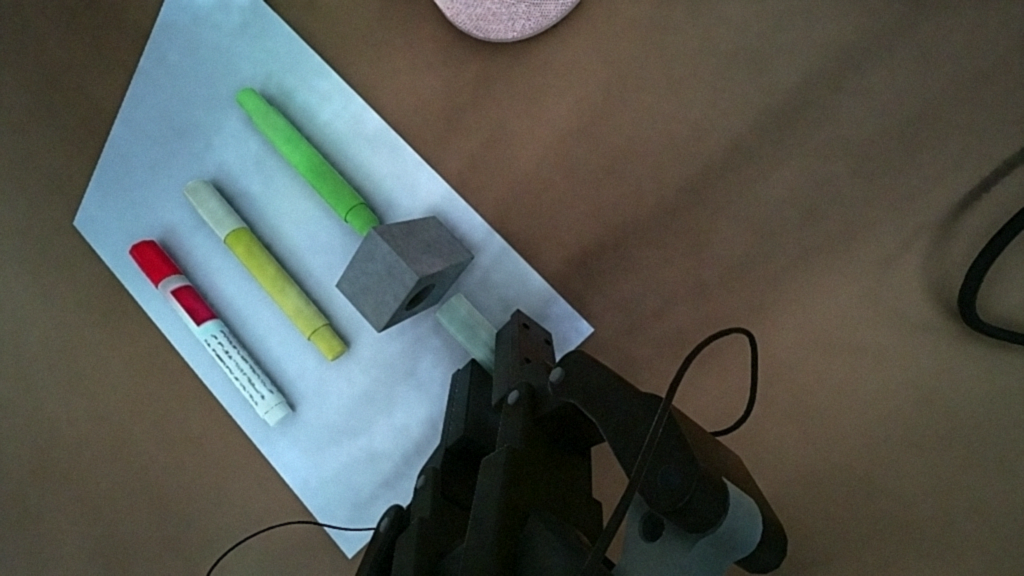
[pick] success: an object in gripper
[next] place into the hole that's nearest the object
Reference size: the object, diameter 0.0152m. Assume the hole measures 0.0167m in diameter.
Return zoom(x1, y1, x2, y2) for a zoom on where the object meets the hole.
zoom(400, 280, 520, 400)
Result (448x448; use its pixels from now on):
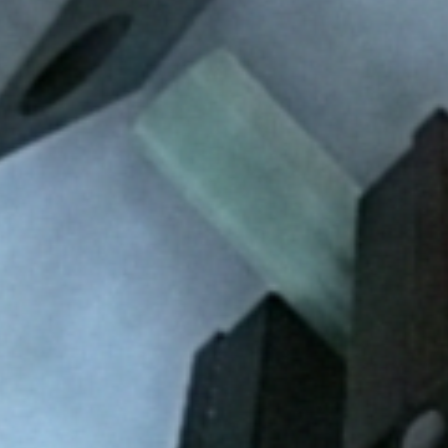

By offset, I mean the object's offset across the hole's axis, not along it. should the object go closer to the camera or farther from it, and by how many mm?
closer to the camera, 9.5 mm

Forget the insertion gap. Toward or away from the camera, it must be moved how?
Toward the camera

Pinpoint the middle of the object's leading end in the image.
[177, 92]

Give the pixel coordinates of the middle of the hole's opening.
[76, 64]

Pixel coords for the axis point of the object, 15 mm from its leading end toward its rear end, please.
[264, 182]

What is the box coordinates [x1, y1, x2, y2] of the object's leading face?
[129, 48, 224, 136]

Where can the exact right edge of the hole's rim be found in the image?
[130, 14]

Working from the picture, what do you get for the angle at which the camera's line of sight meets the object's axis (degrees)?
81

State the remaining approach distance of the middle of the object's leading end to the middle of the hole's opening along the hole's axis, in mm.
8.5 mm

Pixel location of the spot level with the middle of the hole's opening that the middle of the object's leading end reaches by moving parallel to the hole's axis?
[129, 42]

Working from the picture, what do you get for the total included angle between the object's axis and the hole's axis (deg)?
2
